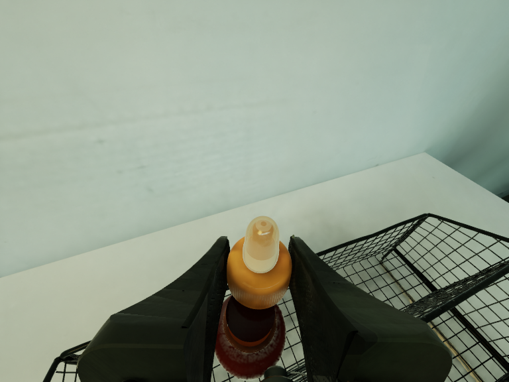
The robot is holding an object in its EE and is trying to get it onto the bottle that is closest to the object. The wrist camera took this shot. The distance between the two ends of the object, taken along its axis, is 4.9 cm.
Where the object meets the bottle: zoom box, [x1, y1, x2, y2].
[100, 160, 320, 380]
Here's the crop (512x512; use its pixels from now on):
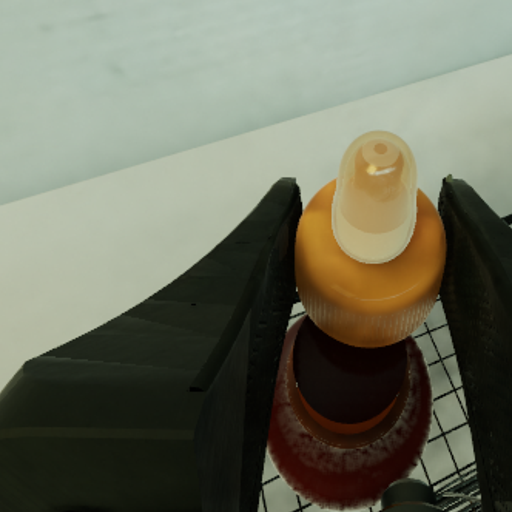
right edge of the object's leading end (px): [439, 272]
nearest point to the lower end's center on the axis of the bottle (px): [350, 344]
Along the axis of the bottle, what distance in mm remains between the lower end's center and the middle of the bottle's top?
Hard to tell from nearly end-on: probably 1 to 14 mm. A look from the side would settle it.
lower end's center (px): [367, 268]
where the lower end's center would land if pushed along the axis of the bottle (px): [366, 278]
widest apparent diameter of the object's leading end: 146 px
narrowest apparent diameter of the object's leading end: 143 px
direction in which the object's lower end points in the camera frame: [-0.02, 0.70, 0.71]
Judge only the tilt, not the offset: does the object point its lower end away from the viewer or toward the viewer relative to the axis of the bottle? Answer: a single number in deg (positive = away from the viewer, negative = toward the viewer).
-1
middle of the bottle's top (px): [349, 352]
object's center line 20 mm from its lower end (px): [370, 226]
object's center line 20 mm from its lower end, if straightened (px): [371, 228]
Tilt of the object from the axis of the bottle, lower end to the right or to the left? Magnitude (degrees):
0 deg
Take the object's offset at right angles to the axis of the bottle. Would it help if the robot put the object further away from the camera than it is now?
No
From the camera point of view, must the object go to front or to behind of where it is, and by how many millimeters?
To front, 15.7 mm
